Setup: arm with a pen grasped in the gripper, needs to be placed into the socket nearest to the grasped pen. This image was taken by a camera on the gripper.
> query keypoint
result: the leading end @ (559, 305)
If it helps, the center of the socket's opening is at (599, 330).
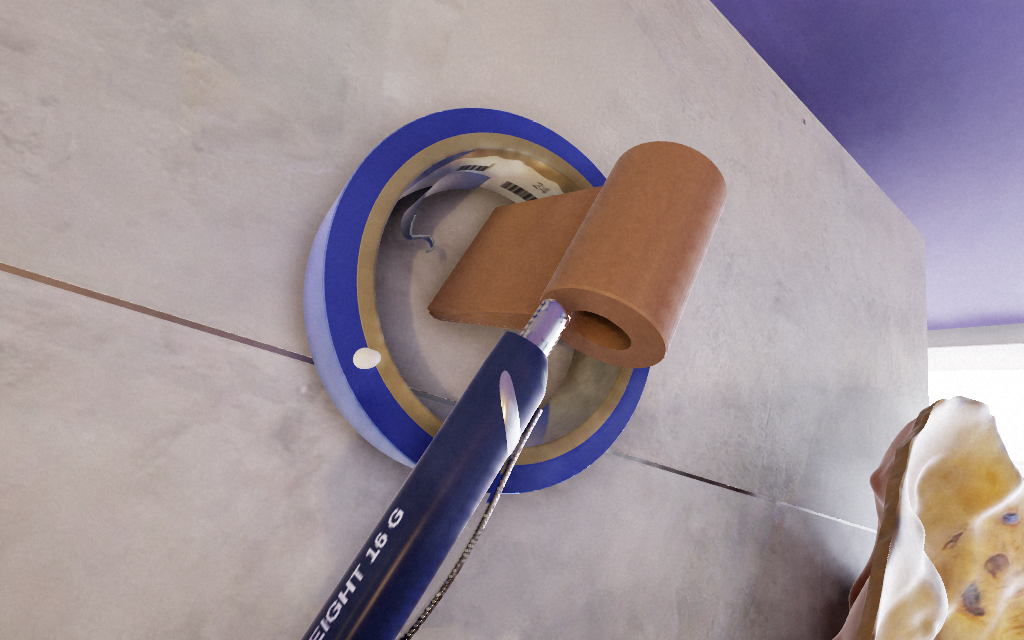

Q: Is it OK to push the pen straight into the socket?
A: Not yet. Tilt the pen's back end 5° right and 7° closer to the camera, pivoting on its leading end. Move the pen 0.0087 m right and 0.0059 m farther from the camera. Then push it straight in.

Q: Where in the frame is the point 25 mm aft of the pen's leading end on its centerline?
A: (484, 422)

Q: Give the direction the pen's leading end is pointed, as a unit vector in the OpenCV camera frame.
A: [0.53, -0.80, 0.29]

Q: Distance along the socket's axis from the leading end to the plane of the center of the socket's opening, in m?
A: 0.0020 m

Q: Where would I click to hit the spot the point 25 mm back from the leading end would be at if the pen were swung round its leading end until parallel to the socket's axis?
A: (495, 426)

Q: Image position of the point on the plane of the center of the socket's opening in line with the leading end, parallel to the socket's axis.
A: (564, 297)
